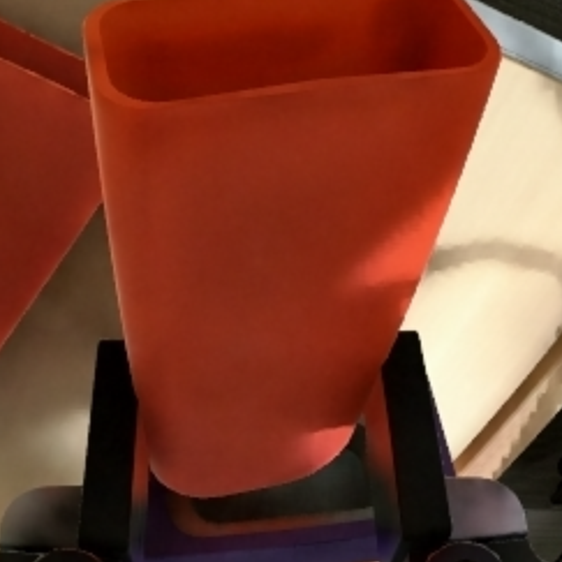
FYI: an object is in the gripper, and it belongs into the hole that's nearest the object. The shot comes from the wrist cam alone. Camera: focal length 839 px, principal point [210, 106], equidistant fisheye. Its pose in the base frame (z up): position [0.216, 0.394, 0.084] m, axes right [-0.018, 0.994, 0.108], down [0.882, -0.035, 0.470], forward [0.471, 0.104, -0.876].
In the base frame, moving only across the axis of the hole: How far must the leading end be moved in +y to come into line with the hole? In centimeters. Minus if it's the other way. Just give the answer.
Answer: +0.90
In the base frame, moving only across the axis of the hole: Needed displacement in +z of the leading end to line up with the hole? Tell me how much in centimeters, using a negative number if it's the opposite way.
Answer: +0.23
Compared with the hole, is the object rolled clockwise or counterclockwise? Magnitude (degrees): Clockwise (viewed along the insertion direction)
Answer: Counterclockwise, 6.5 degrees
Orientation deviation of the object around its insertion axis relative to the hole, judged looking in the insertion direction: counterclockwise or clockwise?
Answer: counterclockwise
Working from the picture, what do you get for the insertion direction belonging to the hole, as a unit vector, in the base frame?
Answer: [0.97, 0.00, -0.23]
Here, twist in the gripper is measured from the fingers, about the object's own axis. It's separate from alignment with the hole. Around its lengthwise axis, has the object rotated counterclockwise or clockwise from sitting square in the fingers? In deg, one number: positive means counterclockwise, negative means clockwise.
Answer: +12.7
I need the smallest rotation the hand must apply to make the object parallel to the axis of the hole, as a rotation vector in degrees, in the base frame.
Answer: [0, 1, -1]
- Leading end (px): [240, 459]
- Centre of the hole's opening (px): [285, 471]
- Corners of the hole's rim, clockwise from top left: [184, 435], [368, 418], [388, 505], [193, 526]
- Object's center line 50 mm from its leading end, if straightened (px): [264, 321]
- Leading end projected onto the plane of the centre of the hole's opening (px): [239, 465]
